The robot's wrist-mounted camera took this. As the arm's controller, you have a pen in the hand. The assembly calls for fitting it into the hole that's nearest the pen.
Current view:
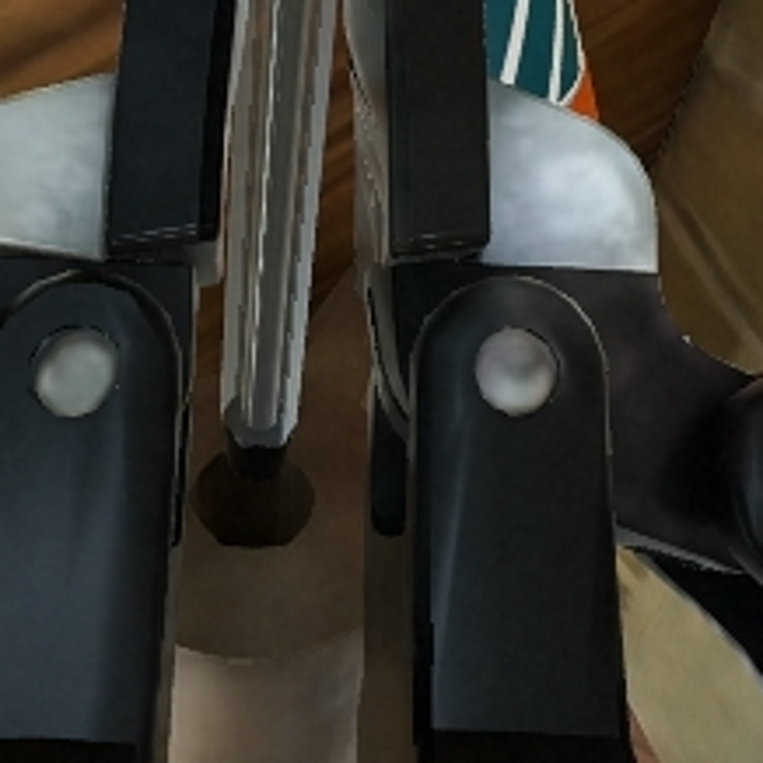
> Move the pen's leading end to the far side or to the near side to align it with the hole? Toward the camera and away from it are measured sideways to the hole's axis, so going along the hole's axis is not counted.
near side
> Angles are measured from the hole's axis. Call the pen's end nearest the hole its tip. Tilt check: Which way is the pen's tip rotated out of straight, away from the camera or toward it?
The tip is rotated 6.8° away from the camera.
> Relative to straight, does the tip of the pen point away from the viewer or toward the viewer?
away
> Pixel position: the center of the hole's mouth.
(252, 497)
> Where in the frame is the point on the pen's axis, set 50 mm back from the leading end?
(278, 166)
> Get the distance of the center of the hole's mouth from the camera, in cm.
16.3 cm
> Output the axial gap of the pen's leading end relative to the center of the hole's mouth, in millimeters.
1.1 mm
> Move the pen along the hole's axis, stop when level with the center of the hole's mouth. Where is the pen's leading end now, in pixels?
(255, 469)
